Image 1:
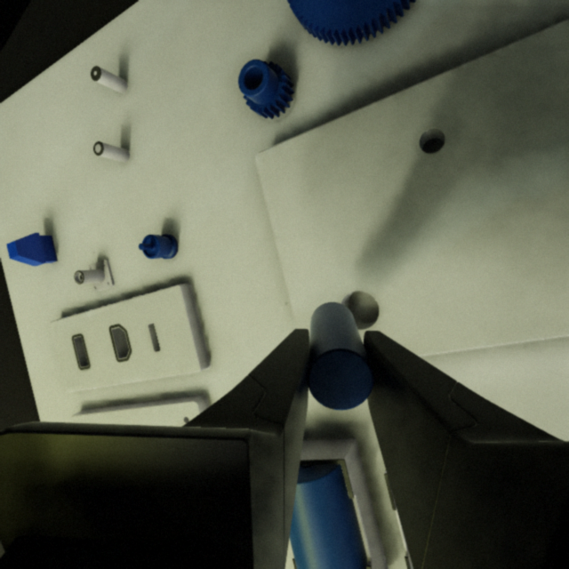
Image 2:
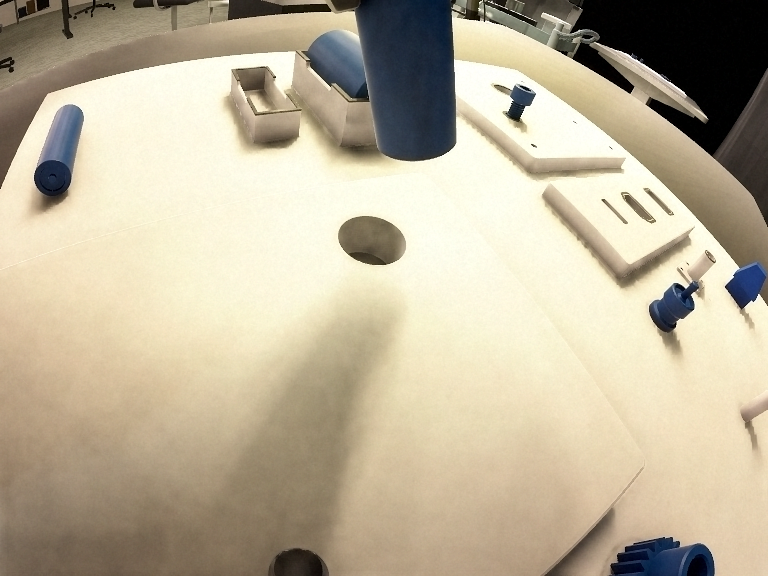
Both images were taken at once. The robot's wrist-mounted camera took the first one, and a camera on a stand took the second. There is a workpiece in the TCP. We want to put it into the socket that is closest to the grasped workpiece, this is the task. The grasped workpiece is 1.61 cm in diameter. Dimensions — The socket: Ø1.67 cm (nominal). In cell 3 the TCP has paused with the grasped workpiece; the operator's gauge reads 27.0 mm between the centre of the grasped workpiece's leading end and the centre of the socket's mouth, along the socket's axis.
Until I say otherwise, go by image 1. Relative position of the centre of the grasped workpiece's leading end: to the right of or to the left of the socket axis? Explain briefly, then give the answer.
Leading end at (332, 322), socket at (359, 310)
Gap along the axis ≈ 27.0 mm
Pushed straight in, it lands at (350, 311)
Its miss has a component of 9.0 px to the left
Scale that way ≈ 2.28 px/mm
Offset = 9.0 / 2.28 = 3.9 mm
Final answer: Left
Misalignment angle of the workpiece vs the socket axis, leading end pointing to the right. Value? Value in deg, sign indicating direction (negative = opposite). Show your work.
Leading end at (332, 322)
30 mm back along its center line: (336, 352)
If it were straight, that would be at (303, 341)
The difference has a component of 31.5 px to the right
At about 3.24 px/mm, that's 31.5 / 3.24 = 9.7 mm
Its back end leans asin(9.7 / 30) = 19° that way, so its leading end points to the left
Final answer: -19
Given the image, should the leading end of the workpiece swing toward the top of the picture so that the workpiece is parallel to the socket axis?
No
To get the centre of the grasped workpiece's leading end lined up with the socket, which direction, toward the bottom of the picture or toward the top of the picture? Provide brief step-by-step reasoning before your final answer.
Leading end at (332, 322), socket at (359, 310)
Gap along the axis ≈ 27.0 mm
Pushed straight in, it lands at (350, 311)
Its miss has a component of 1.7 px toward the bottom of the picture
Scale that way ≈ 2.27 px/mm
Offset = 1.7 / 2.27 = 0.7 mm
Final answer: Up
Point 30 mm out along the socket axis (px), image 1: (340, 323)
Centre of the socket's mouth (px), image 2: (372, 238)
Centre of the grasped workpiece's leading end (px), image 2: (416, 142)
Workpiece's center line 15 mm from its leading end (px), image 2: (410, 73)
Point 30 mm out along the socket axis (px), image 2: (403, 129)
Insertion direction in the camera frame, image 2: [-0.21, 0.61, 0.76]
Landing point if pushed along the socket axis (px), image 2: (387, 236)
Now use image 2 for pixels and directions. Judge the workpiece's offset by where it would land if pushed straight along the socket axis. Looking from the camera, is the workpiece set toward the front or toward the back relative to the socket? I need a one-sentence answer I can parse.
It is set toward the back.
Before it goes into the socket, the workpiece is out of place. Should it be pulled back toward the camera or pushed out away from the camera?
Pulled back
